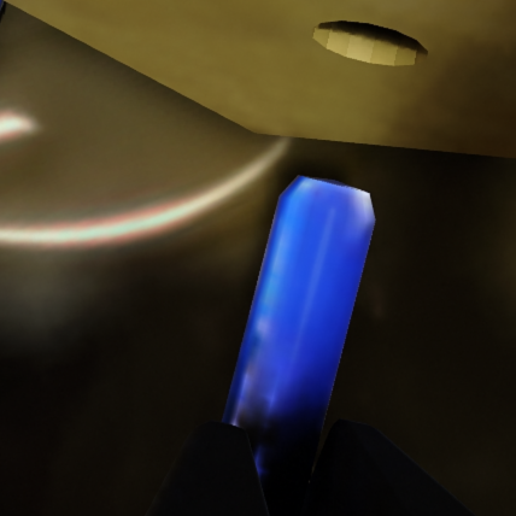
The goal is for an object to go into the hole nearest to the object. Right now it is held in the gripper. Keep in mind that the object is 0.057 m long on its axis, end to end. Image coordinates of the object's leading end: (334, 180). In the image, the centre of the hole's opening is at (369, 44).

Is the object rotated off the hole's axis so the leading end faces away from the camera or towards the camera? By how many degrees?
Towards, 9 deg
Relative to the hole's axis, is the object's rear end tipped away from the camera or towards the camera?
Away
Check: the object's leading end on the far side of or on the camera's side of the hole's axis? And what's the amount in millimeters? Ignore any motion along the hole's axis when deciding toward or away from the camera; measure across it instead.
Far side, 2.9 mm
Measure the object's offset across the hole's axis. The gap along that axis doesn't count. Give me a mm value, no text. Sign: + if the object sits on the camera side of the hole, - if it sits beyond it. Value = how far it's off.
-2.9
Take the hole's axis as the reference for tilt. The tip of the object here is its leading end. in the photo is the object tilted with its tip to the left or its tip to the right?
right
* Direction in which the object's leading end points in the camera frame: [0.24, -0.97, 0.00]
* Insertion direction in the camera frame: [0.22, -0.96, 0.15]
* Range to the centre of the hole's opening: 5.8 cm
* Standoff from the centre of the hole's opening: 9.2 mm
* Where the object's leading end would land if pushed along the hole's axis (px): (361, 56)
